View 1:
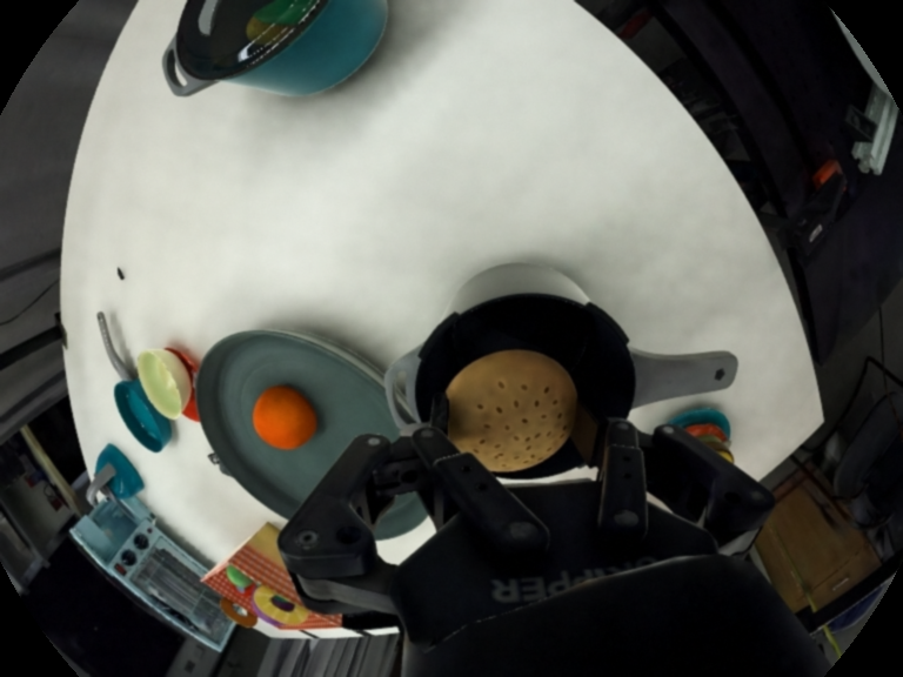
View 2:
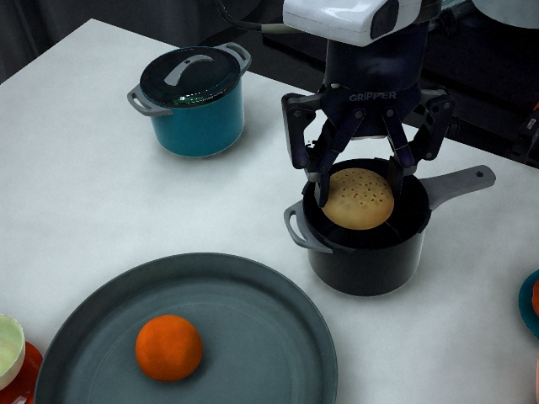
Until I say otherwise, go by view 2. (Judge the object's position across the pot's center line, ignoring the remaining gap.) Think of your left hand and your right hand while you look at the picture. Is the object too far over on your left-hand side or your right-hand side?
It's too far over on the left-hand side.
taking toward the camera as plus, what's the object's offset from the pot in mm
+4.4 mm
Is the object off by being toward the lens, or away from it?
Toward the lens, 4.4 mm.
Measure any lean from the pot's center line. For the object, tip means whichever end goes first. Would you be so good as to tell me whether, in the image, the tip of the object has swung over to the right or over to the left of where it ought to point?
It has swung 6° over to the left.
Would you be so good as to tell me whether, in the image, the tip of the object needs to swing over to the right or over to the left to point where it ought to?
It needs to swing 6° over to the right.
